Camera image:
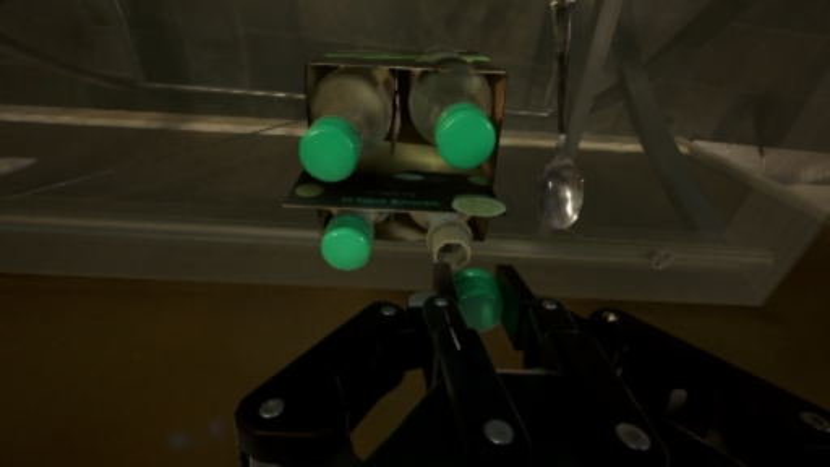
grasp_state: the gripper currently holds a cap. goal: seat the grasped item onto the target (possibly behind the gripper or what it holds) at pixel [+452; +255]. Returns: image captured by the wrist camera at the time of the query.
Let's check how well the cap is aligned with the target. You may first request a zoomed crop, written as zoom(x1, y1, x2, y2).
zoom(380, 200, 550, 370)
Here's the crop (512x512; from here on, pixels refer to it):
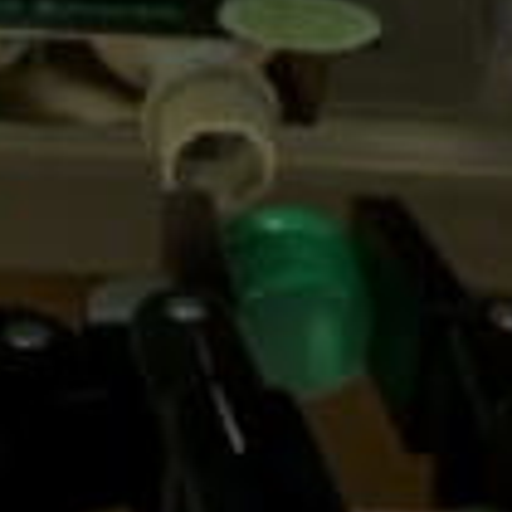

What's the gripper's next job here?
Shift the cap 6 mm left and 5 mm toward the camera. Then guide it straight on.

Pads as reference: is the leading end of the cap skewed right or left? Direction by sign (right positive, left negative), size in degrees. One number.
-1
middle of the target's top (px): (218, 169)
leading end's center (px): (274, 267)
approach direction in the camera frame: [-0.02, -0.54, 0.84]
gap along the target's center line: 22 mm
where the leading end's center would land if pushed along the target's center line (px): (255, 184)
